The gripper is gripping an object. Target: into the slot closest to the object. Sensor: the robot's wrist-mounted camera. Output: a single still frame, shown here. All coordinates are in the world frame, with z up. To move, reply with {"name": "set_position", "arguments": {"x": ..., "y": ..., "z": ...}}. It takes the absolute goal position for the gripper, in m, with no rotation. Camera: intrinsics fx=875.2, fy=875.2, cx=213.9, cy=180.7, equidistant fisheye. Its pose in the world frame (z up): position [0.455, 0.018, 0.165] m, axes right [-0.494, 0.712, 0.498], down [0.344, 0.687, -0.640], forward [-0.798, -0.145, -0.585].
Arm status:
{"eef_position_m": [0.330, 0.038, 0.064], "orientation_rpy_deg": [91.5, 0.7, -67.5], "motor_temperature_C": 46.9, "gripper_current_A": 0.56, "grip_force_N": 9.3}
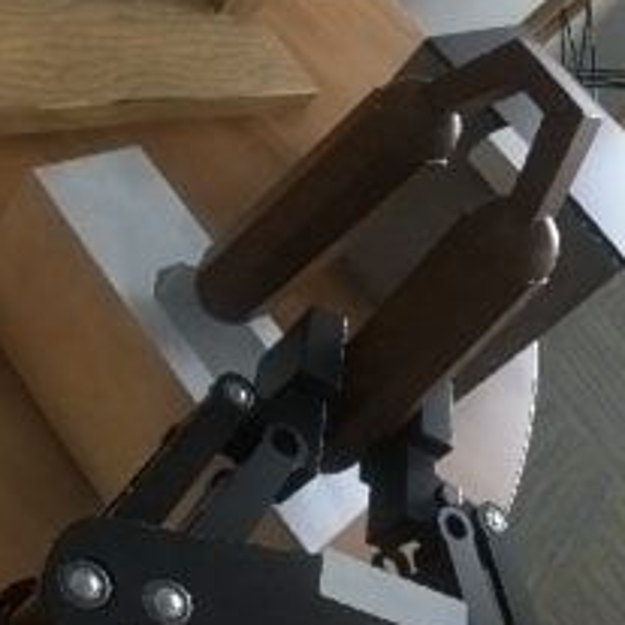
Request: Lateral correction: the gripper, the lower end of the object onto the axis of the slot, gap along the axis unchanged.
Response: {"name": "set_position", "arguments": {"x": 0.325, "y": 0.035, "z": 0.064}}
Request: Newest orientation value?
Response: [91.5, 0.7, -67.5]
